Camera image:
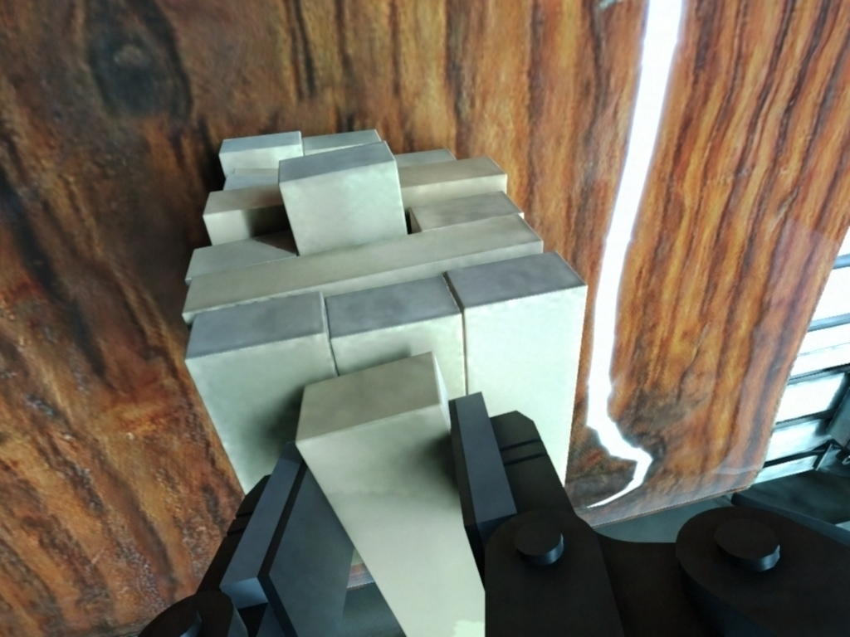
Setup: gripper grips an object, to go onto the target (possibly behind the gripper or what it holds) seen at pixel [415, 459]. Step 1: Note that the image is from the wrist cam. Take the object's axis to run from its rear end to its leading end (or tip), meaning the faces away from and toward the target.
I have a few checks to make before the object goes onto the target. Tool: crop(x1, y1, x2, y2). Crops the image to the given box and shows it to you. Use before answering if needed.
crop(180, 177, 640, 637)
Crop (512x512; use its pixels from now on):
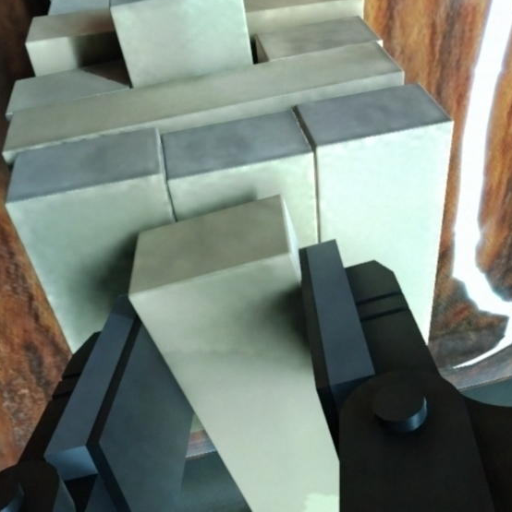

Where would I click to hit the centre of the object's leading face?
(269,355)

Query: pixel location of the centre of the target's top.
(261,314)

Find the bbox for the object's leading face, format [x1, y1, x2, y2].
[137, 192, 365, 469]

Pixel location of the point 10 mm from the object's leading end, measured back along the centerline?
(274,399)

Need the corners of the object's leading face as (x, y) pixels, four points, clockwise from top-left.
(137,231), (281,192), (365,444), (261,469)

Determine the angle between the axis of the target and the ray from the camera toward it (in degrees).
51 degrees

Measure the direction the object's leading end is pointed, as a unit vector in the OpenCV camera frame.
[-0.08, -0.53, 0.85]

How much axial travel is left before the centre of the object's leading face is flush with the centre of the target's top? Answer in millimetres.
6.4 mm

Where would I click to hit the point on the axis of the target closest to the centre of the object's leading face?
(268,340)

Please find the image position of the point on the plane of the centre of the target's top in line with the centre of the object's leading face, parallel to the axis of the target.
(263,329)

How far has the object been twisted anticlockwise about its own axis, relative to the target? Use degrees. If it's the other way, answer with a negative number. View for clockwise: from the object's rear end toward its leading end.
10

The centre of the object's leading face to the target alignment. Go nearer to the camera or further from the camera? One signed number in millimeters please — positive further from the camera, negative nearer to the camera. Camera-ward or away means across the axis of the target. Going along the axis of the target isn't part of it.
-4.6

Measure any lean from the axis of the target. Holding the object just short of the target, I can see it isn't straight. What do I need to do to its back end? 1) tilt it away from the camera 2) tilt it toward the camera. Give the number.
1

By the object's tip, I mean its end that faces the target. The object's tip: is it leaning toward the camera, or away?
away
